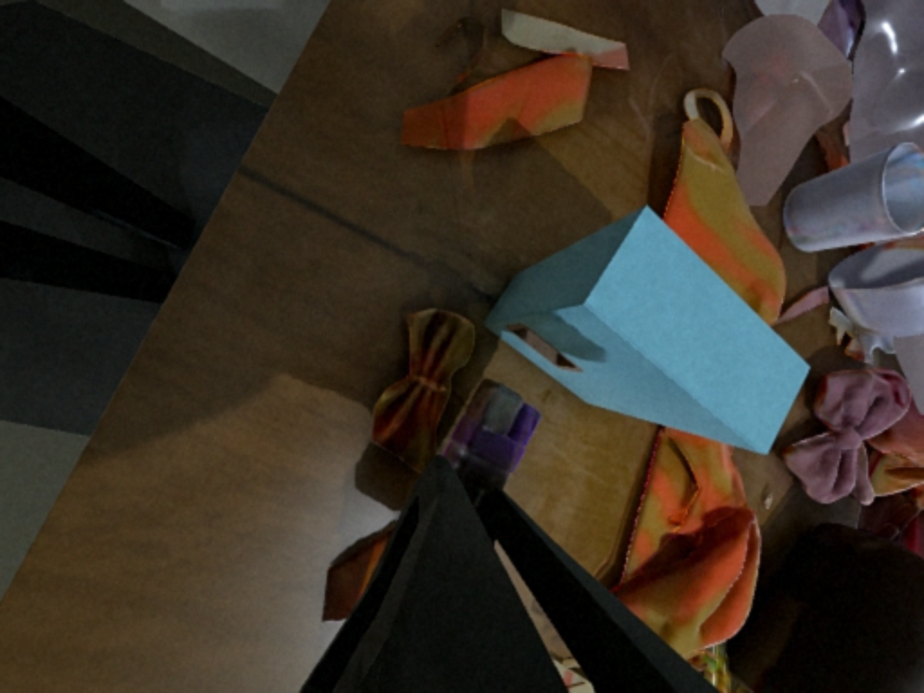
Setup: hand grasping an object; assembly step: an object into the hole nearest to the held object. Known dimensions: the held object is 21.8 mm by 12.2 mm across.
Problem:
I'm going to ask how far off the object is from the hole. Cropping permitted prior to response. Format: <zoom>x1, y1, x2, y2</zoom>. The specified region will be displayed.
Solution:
<zoom>360, 300, 650, 590</zoom>
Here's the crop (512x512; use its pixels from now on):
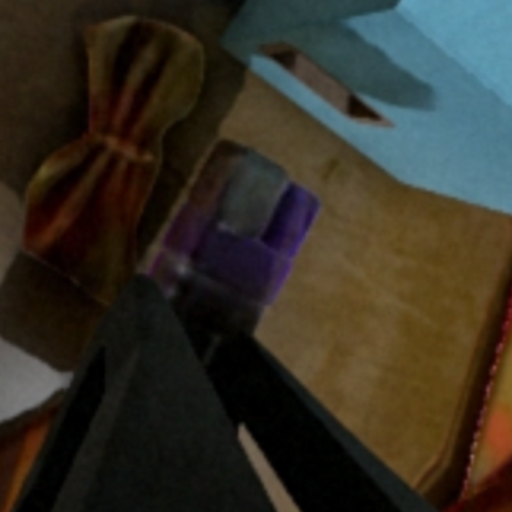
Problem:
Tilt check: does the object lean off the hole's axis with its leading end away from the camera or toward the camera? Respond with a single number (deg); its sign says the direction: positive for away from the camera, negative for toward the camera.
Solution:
-1
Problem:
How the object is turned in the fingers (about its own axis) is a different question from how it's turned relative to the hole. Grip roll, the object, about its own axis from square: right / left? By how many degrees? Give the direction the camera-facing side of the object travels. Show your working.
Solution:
Across its leading end, its midline runs from (233, 139) to (310, 187)
Square in the fingers, that would run from (228, 137) to (315, 189)
So it's rolled about 11° right
Final answer: 11 deg right
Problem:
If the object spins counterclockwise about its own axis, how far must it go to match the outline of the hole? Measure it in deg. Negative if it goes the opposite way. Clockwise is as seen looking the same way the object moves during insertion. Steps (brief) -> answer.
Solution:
Across its leading end, its midline runs from (233, 139) to (310, 187)
Matched to the hole, that would run from (228, 137) to (315, 190)
So it's rolled about 12° clockwise
Final answer: 12
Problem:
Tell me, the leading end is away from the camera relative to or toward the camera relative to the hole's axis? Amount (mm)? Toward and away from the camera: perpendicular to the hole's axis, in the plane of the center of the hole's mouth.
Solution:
Unclear from this view: probably between 9.0 mm toward and 1.0 mm away. I'd look again from closer, or from another side.
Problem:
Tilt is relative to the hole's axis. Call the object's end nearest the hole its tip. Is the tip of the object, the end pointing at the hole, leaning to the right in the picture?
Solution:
No
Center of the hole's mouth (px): (323, 86)
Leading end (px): (273, 164)
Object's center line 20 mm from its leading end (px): (222, 258)
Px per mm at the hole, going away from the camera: 1.3
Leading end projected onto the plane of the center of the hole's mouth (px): (326, 81)
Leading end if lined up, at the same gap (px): (272, 166)
